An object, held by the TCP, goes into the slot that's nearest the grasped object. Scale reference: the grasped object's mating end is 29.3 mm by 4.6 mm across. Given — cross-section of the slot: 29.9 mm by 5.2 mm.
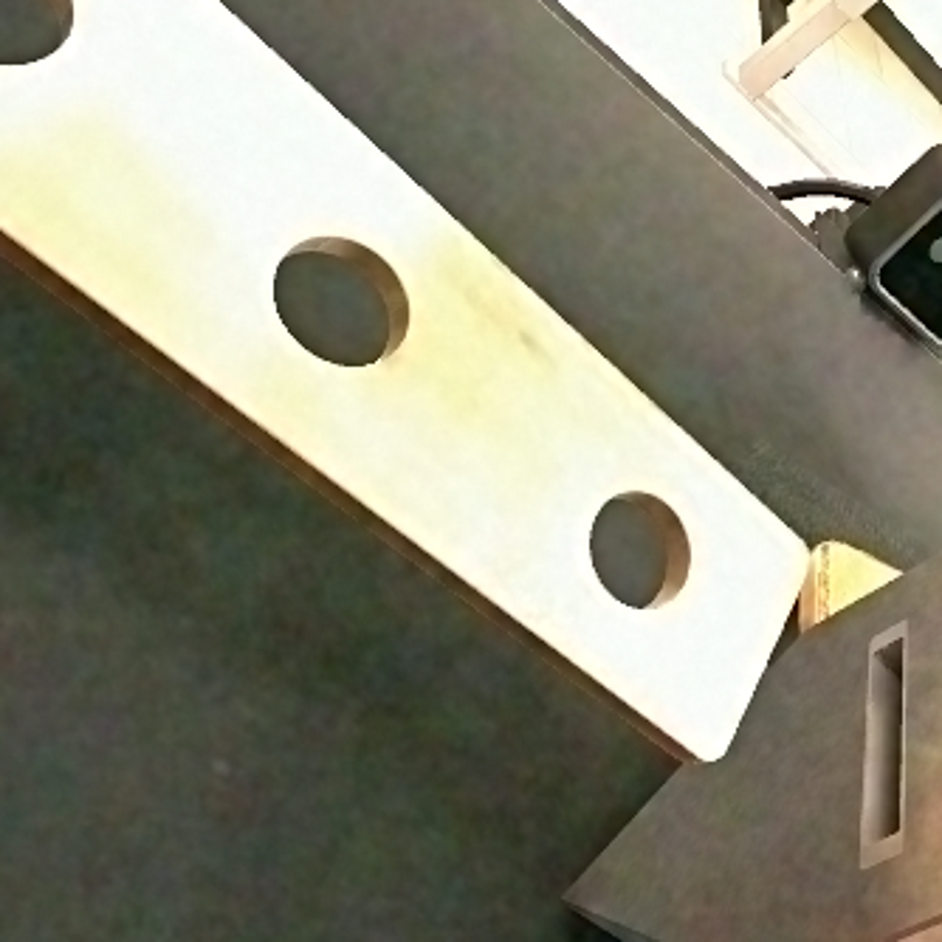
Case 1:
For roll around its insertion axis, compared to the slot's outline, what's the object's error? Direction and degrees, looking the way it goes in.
Clockwise 23.2°

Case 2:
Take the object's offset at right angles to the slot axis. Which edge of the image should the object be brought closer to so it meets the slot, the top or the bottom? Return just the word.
top

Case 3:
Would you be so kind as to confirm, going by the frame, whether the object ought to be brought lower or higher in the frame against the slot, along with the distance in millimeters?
Higher, 3 mm

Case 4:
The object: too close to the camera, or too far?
Too far

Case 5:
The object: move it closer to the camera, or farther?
Closer
